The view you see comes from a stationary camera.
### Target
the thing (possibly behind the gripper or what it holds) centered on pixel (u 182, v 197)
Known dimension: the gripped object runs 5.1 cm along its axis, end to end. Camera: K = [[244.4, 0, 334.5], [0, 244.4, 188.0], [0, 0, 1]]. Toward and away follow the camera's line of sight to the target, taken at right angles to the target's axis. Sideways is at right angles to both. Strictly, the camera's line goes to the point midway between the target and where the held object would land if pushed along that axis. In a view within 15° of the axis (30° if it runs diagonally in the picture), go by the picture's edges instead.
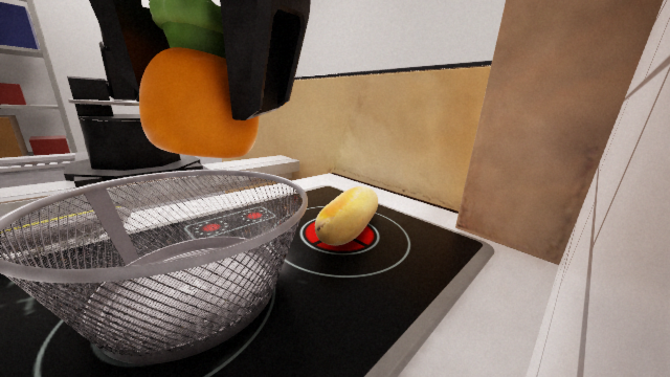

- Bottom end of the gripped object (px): (203, 152)
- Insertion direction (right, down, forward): [-0.04, 0.95, 0.32]
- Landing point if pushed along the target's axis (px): (211, 214)
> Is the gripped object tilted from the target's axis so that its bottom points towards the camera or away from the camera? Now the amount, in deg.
Towards, 2°
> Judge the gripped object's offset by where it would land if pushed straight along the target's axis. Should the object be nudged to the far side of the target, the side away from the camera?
Yes
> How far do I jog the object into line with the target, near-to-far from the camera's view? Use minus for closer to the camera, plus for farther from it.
+27 mm
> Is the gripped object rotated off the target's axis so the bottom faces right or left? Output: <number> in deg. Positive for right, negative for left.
-9
